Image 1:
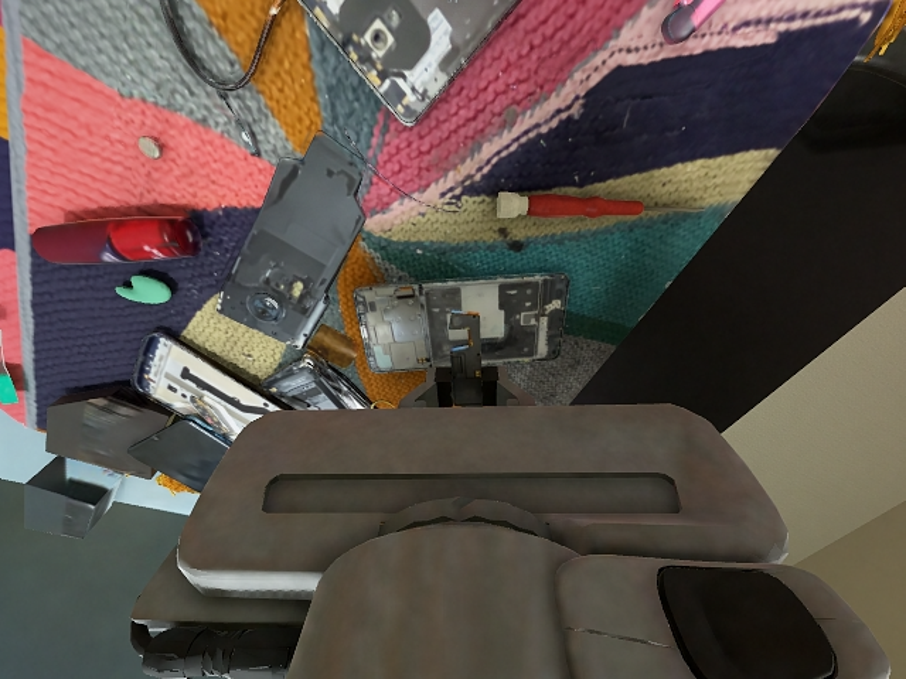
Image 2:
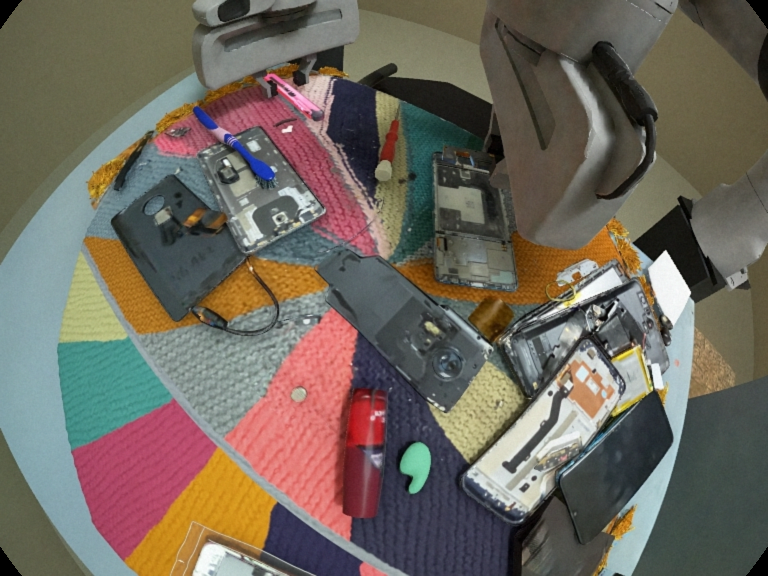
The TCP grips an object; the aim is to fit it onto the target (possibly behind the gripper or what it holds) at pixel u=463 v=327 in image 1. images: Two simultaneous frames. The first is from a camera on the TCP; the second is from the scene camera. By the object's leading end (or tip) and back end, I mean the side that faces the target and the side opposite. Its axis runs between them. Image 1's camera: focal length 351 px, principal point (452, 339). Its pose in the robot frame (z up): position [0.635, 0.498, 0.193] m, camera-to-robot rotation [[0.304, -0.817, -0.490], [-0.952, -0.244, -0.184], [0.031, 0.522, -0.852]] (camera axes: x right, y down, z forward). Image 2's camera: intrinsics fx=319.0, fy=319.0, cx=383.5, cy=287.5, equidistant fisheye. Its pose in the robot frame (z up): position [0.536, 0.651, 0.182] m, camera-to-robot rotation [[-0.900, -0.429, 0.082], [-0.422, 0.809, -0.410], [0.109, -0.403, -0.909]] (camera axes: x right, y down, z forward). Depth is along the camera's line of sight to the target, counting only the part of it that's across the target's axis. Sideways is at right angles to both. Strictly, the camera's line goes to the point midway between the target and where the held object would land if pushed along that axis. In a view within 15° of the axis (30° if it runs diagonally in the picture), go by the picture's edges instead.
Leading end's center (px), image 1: (466, 361)
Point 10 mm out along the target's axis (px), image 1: (464, 334)
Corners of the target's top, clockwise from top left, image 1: (350, 286), (571, 272), (560, 362), (369, 374)
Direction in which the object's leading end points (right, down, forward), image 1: [0.03, -0.52, 0.86]
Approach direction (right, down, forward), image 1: [-0.03, -0.52, 0.85]
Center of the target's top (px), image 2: (472, 211)
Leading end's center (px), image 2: (483, 161)
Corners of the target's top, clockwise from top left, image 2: (431, 149), (498, 163), (519, 292), (433, 281)
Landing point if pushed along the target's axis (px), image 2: (459, 210)
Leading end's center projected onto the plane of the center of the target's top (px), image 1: (461, 312)
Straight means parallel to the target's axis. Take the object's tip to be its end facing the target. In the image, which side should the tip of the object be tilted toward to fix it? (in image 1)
Left
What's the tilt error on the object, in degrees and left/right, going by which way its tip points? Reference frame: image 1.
3° right
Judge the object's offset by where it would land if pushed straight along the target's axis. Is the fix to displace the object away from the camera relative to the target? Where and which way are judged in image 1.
Yes
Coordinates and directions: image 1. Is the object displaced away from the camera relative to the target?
No
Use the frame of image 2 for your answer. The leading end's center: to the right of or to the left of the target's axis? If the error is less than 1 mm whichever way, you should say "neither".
Left
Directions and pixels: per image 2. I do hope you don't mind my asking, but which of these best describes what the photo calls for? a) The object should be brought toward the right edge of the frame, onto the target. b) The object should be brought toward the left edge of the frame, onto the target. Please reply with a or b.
a
